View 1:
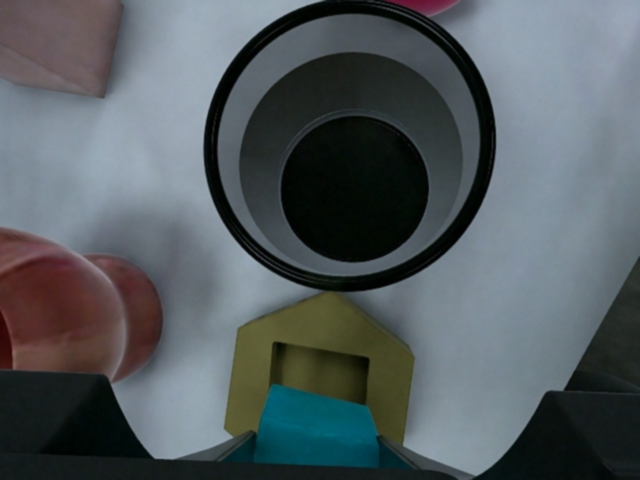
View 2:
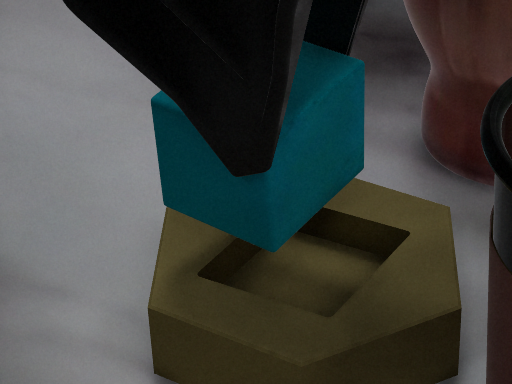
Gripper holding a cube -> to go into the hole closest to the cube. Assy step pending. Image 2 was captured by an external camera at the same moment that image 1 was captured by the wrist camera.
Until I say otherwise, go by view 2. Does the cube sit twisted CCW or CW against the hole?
It sits twisted 6° CW.
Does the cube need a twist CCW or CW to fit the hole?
It needs a 6° twist CCW.
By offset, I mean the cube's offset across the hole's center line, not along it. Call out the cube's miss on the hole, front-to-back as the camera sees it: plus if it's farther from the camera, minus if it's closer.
+5.0 mm
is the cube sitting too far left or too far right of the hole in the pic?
too far left
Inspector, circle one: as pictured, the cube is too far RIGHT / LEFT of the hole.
Left
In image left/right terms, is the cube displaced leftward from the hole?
Yes
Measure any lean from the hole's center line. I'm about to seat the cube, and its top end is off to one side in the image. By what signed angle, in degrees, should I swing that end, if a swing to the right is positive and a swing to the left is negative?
3°
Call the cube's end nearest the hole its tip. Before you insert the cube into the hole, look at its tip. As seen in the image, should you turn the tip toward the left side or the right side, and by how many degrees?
The left side, 3 degrees
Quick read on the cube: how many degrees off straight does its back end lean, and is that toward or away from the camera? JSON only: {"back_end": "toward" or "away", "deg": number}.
{"back_end": "toward", "deg": 8}
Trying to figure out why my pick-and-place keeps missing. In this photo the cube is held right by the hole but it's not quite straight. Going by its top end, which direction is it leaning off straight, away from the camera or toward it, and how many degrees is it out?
Toward the camera, 8°
